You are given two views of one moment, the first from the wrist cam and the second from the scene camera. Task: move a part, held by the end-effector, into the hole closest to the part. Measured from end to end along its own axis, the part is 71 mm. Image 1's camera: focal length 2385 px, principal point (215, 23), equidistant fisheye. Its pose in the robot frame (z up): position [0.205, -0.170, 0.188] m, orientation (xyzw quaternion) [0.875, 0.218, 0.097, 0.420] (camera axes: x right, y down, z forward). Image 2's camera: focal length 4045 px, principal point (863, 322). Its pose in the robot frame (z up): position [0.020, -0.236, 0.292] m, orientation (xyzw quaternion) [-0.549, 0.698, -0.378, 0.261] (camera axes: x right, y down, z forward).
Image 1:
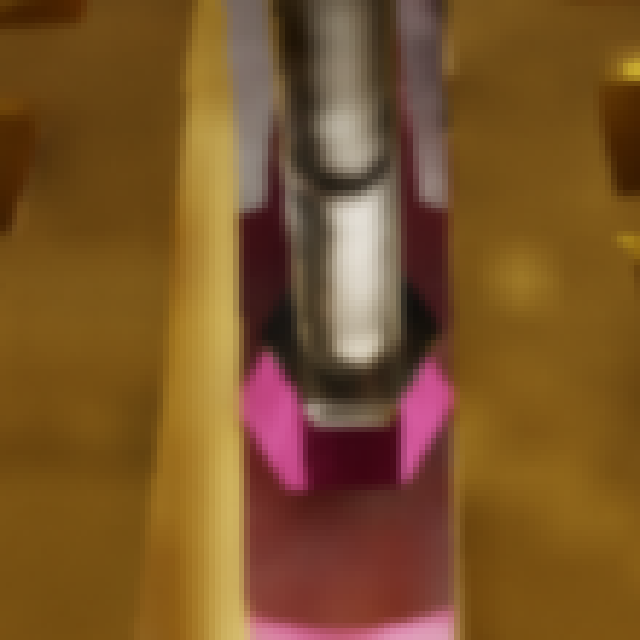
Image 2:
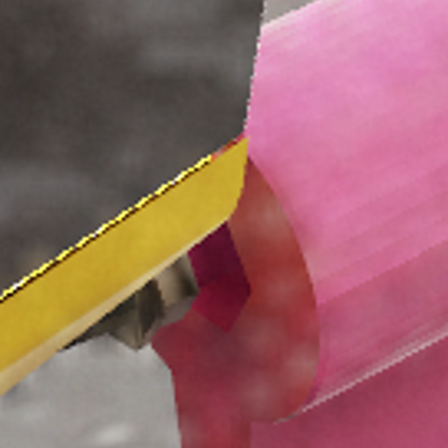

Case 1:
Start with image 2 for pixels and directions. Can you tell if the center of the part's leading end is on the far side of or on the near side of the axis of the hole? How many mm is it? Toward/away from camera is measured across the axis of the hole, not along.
Far side, 0.5 mm
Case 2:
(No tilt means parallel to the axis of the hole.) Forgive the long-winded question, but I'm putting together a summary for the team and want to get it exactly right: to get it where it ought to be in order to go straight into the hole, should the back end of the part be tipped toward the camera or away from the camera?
Away
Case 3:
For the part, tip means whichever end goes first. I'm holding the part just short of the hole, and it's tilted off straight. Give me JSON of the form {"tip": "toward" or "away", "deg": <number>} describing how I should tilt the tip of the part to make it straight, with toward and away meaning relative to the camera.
{"tip": "toward", "deg": 3}
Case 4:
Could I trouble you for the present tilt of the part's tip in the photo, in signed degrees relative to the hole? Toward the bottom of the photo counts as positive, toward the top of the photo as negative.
+4°
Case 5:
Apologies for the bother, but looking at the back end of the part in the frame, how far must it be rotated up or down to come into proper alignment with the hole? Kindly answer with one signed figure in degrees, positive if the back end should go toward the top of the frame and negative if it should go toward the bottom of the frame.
-4°
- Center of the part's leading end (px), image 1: (352, 370)
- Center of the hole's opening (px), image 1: (344, 400)
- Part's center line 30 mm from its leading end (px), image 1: (332, 39)
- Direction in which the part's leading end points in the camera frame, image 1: [0.08, 0.56, 0.83]
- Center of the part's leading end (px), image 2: (168, 271)
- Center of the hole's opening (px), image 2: (200, 257)
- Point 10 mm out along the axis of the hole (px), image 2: (87, 313)
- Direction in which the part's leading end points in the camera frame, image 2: [0.67, -0.32, 0.66]
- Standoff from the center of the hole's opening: 2.5 mm
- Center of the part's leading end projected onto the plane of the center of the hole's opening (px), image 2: (196, 257)
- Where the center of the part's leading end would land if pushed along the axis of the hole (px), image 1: (354, 395)
